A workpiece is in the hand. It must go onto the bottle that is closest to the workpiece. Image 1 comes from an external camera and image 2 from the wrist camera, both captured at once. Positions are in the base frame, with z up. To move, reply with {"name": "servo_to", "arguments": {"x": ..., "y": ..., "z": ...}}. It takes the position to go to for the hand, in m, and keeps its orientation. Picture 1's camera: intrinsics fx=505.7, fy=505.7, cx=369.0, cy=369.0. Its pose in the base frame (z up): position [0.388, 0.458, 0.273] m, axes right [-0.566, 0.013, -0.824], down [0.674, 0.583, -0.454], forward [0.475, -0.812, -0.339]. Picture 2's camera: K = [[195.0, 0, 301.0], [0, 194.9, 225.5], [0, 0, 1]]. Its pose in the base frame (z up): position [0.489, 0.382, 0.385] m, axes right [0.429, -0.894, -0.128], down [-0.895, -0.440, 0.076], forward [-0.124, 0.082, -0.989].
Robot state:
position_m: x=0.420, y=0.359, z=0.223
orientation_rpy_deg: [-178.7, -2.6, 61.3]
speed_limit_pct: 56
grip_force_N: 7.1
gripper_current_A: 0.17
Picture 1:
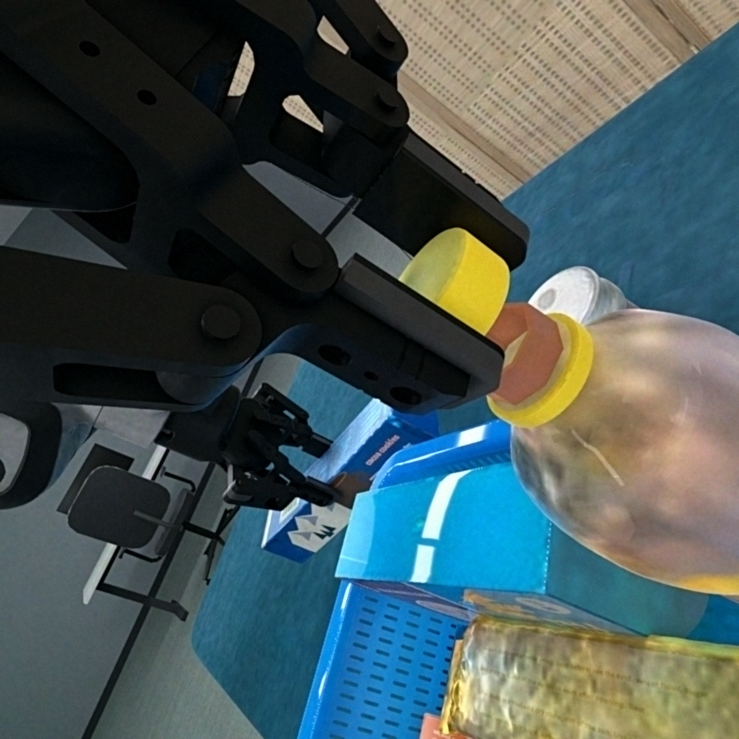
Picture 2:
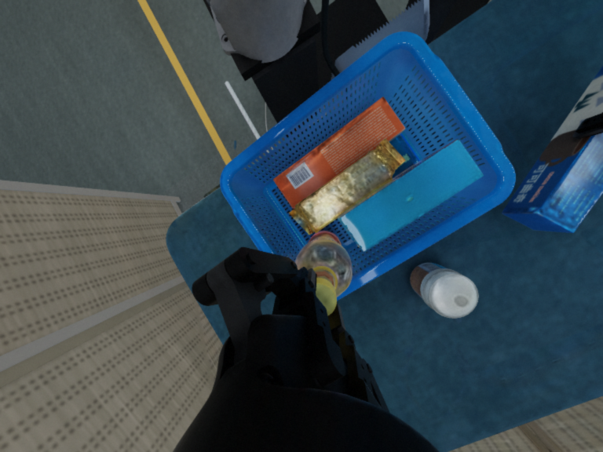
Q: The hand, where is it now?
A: x=0.420, y=0.359, z=0.223
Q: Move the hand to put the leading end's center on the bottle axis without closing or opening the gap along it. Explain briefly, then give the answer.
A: Now at x=0.420, y=0.359, z=0.223
Move by x=0.002, y=-0.001, z=0.000
x: 0.420 + 0.002 = 0.422
y: 0.359 - 0.001 = 0.358
z: 0.223 + 0.000 = 0.223
=> {"name": "servo_to", "arguments": {"x": 0.422, "y": 0.358, "z": 0.223}}
